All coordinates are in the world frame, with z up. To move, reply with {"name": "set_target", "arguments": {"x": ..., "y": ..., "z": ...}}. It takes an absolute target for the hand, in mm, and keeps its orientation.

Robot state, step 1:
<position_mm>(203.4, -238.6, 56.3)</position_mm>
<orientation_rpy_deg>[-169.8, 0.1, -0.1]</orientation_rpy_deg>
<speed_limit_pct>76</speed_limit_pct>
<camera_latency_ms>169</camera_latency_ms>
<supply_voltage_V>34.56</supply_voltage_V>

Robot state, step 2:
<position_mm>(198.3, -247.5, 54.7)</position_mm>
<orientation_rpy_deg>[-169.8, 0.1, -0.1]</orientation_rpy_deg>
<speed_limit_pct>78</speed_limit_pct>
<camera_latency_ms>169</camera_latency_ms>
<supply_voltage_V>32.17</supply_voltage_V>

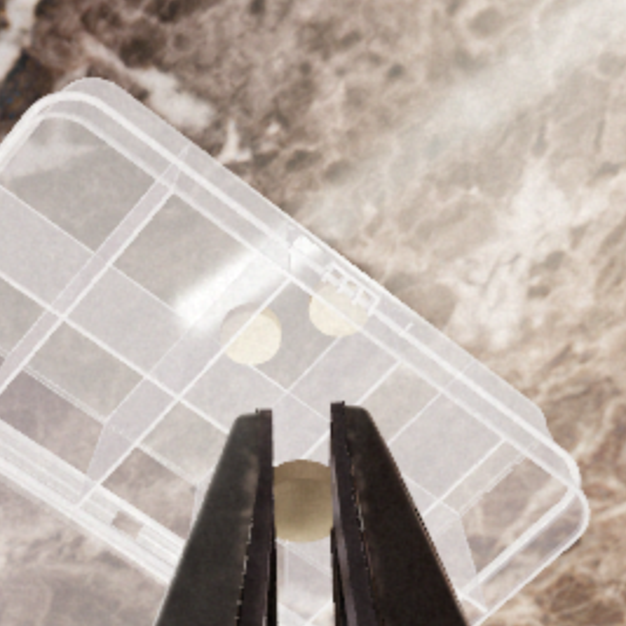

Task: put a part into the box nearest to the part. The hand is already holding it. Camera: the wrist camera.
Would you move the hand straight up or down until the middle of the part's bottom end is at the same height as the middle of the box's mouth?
{"name": "set_target", "arguments": {"x": 198.3, "y": -247.5, "z": 35.0}}
